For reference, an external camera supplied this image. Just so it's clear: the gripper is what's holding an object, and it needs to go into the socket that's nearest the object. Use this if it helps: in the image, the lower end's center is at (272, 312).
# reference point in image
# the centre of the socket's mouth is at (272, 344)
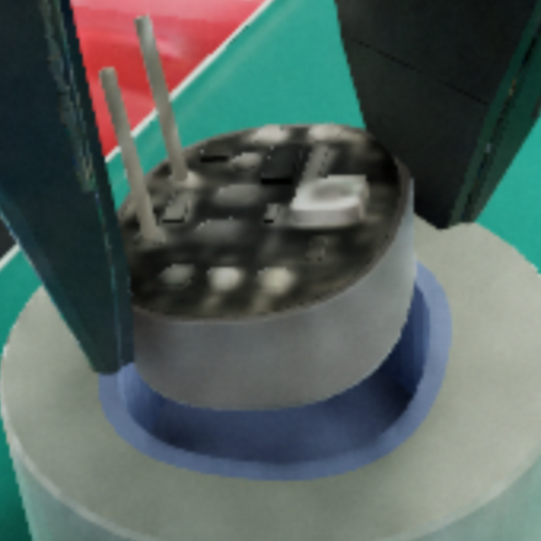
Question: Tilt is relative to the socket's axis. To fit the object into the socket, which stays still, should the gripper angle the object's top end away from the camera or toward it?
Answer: Angle the top end 2.3 degrees toward the camera.
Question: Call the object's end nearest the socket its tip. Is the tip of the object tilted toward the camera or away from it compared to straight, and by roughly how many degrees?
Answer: Toward the camera, 2.3°
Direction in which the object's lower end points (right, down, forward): [0.30, 0.74, 0.61]
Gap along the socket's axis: 0.004 m
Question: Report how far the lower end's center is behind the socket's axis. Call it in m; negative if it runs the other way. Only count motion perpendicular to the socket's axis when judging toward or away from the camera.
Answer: -0.001
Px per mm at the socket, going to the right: 11.6
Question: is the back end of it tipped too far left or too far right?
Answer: left
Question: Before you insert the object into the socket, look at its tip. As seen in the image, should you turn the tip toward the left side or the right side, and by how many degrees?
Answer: The left side, 6.4 degrees
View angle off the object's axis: 52.4°
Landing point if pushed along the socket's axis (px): (275, 348)
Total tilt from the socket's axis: 6.8°
